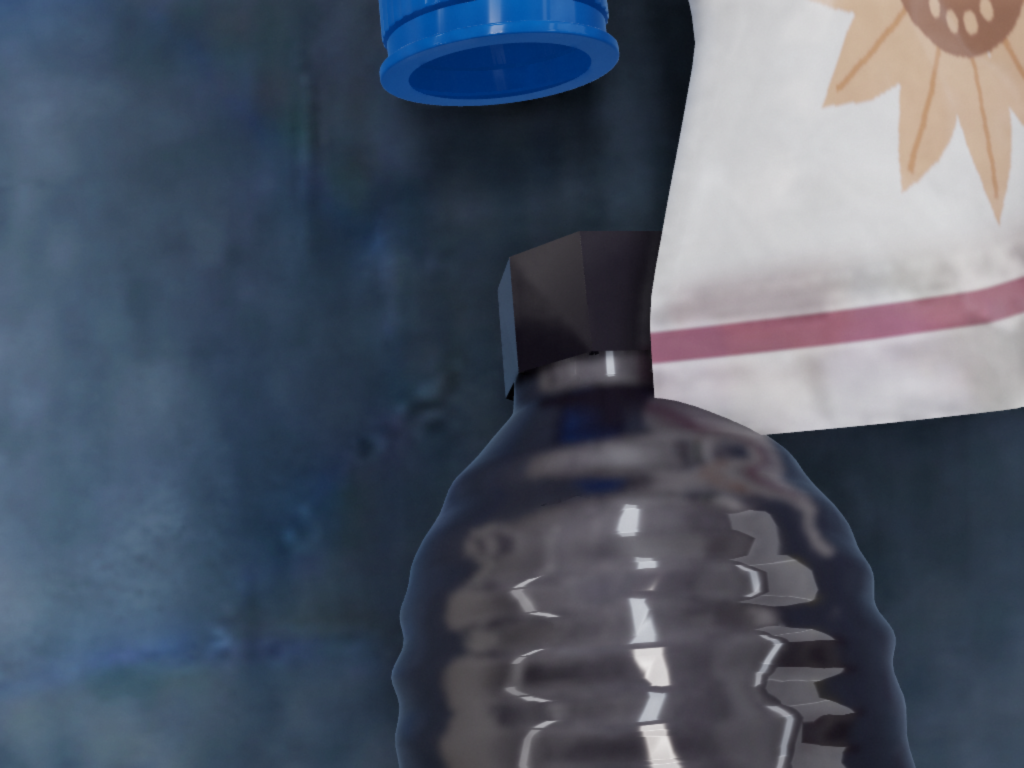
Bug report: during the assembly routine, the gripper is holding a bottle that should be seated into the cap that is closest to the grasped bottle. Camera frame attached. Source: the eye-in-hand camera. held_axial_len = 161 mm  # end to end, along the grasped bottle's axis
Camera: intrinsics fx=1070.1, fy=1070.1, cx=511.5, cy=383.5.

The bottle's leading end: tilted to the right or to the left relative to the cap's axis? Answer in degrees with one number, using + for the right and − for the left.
1
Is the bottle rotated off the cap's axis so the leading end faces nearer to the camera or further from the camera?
Further
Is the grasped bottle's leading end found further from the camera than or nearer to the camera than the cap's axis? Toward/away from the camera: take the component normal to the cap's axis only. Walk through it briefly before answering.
Leading end at [597, 273], cap at [500, 73]
Gap along the axis ≈ 29.5 mm
Pushed straight in, it lands at [572, 42]
Its miss has a component of 20.8 px nearer to the camera
Scale that way ≈ 2.28 px/mm
Offset = 20.8 / 2.28 = 9.1 mm
Final answer: Nearer
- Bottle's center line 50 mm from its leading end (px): [640, 679]
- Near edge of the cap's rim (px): [493, 44]
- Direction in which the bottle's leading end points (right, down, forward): [-0.07, -0.95, 0.30]
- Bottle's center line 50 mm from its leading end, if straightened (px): [639, 664]
